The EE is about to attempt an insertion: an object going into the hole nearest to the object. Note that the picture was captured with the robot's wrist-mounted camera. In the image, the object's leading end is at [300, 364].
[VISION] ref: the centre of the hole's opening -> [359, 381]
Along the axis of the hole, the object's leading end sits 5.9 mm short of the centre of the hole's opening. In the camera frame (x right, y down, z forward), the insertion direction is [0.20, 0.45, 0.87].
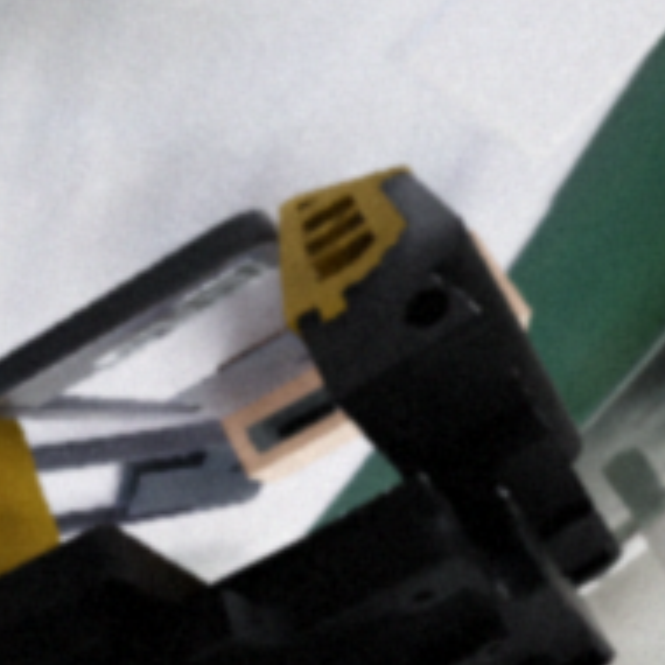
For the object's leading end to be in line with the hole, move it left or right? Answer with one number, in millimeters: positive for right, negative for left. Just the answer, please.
20.9
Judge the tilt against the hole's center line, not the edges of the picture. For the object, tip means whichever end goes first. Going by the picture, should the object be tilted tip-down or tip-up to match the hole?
tip-down
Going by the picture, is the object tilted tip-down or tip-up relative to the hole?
tip-up
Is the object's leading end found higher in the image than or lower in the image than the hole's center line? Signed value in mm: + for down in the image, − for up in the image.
-6.2
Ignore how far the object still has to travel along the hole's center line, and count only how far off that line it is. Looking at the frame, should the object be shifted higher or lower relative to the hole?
Lower
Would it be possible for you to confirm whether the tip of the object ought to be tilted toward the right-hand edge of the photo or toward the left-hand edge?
It ought to be tilted toward the left-hand edge.
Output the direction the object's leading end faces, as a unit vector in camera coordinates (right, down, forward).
[0.25, 0.33, 0.91]
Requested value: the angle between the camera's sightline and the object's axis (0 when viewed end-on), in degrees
14
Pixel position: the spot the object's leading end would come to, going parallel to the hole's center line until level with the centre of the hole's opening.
[303, 367]
